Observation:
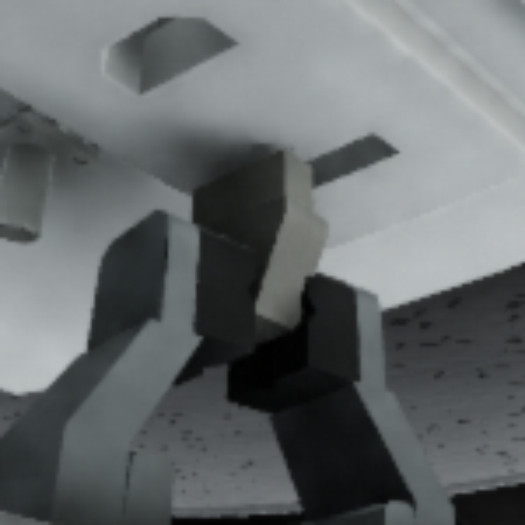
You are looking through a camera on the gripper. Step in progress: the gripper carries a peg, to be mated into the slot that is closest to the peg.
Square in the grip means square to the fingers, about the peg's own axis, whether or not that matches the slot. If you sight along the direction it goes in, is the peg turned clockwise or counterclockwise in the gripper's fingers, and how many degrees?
Clockwise, 12 degrees

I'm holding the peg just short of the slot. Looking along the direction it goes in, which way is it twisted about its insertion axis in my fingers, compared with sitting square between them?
Clockwise

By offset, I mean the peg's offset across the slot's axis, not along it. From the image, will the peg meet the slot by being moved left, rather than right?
No

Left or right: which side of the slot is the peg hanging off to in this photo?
left

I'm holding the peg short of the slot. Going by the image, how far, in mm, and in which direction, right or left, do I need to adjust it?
13 mm, right

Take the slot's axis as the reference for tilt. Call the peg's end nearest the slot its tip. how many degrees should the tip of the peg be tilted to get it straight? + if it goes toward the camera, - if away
+3°

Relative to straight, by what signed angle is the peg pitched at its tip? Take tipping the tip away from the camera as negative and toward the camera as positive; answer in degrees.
-3°

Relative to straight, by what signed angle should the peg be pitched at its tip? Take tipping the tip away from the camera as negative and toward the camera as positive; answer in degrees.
+3°
